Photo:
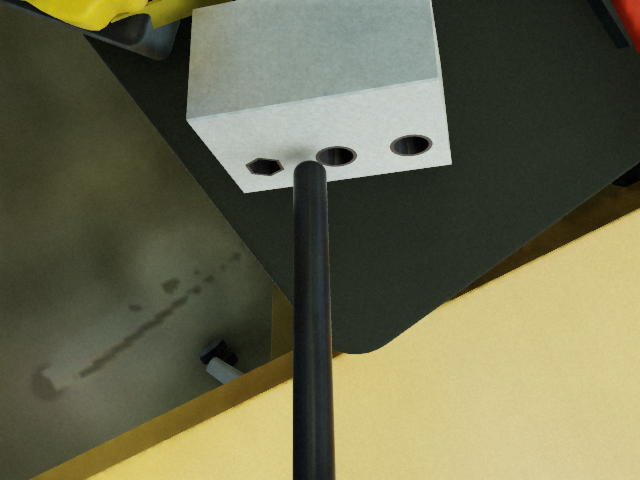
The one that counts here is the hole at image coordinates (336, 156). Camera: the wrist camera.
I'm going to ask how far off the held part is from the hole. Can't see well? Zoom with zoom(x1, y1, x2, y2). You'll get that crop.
zoom(220, 130, 400, 310)
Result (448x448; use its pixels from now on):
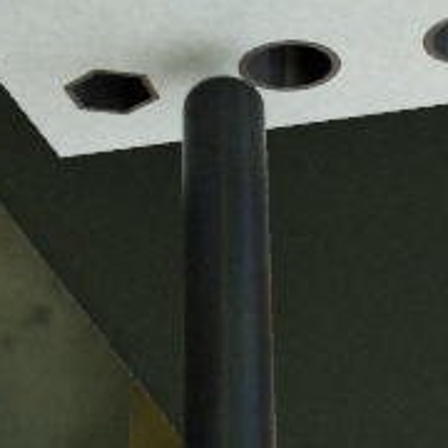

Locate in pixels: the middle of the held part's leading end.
[223, 91]

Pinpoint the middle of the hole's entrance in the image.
[289, 66]

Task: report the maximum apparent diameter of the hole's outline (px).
85 px

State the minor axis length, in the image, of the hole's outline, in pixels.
42 px

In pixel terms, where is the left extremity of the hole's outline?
[246, 67]

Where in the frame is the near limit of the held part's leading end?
[222, 67]

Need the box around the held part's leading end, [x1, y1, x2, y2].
[185, 67, 261, 114]

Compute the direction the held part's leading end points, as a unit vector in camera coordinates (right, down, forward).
[-0.02, -0.84, 0.54]

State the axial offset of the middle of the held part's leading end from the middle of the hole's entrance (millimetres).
4.9 mm

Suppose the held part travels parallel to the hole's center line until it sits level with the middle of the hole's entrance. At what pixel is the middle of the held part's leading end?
[222, 56]

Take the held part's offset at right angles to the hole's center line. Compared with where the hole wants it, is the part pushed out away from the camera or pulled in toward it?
Pulled in

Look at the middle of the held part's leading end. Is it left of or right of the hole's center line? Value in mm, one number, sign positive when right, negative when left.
-8.2

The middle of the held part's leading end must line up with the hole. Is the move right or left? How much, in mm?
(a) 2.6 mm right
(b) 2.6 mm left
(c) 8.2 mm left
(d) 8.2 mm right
d

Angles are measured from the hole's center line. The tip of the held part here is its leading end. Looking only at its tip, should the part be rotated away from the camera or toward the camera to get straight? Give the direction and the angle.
Toward the camera, 10°

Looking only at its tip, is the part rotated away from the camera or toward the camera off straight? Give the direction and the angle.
Away from the camera, 10°
